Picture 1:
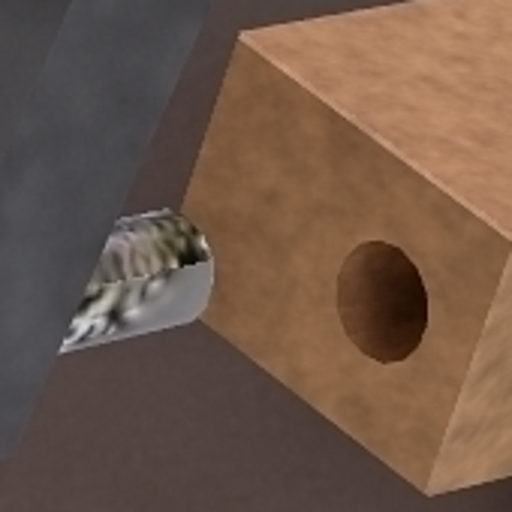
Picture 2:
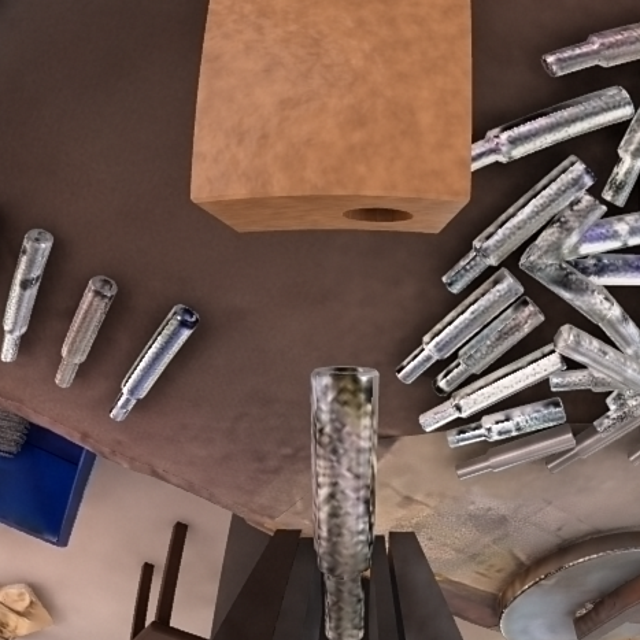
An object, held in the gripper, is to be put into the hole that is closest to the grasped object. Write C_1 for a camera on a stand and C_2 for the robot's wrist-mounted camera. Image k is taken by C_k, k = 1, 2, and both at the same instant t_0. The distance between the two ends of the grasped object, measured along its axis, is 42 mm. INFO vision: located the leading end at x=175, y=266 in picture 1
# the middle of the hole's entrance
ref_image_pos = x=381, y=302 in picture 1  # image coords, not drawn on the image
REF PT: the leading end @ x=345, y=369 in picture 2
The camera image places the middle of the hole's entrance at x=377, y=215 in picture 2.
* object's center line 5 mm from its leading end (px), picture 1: x=129, y=276
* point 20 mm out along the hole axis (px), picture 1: x=205, y=340
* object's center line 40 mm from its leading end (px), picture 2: x=344, y=625
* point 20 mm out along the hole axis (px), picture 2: x=373, y=355
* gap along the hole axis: 21.6 mm
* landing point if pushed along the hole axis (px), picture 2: x=349, y=207
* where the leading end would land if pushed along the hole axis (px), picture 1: x=366, y=226
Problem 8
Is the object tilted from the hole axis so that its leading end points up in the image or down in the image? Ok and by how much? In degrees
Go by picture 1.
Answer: up, 1 degree
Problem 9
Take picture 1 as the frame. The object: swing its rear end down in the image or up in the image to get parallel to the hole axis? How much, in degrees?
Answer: up, 1 degree
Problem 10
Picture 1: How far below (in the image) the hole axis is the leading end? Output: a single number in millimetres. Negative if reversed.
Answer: -6.1
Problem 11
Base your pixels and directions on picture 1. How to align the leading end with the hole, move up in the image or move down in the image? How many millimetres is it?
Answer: down, 6.1 mm
